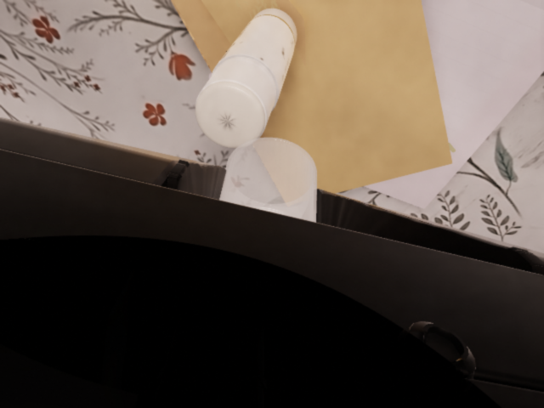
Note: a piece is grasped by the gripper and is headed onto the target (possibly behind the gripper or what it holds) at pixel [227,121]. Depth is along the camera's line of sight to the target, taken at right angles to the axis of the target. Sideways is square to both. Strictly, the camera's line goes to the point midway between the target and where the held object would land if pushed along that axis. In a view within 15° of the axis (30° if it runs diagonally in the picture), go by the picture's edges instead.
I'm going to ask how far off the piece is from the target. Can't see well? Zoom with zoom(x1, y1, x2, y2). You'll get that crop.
zoom(160, 60, 430, 330)
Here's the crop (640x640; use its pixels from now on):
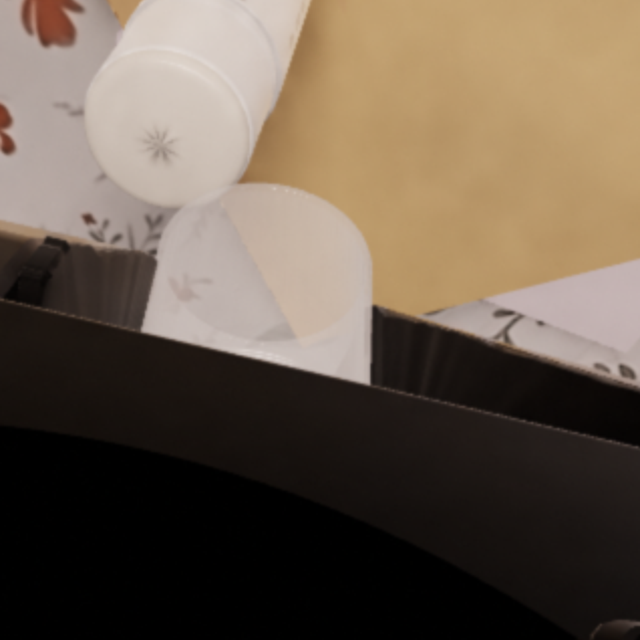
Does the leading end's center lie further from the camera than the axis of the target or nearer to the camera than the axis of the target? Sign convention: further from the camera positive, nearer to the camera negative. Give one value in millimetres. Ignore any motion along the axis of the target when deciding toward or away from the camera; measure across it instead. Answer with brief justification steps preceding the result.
Leading end at (264, 270), target at (160, 145)
Gap along the axis ≈ 15.5 mm
Pushed straight on, it lands at (282, 202)
Its miss has a component of 6.9 px further from the camera
Scale that way ≈ 6.45 px/mm
Offset = 6.9 / 6.45 = 1.1 mm
Answer: 1.1
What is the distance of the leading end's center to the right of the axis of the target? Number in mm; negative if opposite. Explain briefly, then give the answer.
Leading end at (264, 270), target at (160, 145)
Gap along the axis ≈ 15.5 mm
Pushed straight on, it lands at (282, 202)
Its miss has a component of 134.0 px to the right
Scale that way ≈ 7.55 px/mm
Offset = 134.0 / 7.55 = 17.7 mm
Answer: 17.7
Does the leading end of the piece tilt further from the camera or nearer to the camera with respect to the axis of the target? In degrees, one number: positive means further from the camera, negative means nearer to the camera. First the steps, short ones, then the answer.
Leading end at (264, 270)
10 mm back along its center line: (256, 329)
If it were straight, that would be at (250, 322)
The difference has a component of 4.3 px further from the camera
At about 6.75 px/mm, that's 4.3 / 6.75 = 0.6 mm
Its tail end leans asin(0.6 / 10) = 3° that way, so its leading end points nearer to the camera
Answer: -3
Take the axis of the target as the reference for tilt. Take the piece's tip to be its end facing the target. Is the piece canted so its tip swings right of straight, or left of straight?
Left
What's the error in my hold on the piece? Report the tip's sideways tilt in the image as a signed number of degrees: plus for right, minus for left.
-6°
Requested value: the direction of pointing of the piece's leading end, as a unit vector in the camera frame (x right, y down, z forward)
[0.08, -0.73, 0.68]
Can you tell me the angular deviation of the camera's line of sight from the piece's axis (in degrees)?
42°
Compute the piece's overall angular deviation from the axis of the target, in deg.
7°
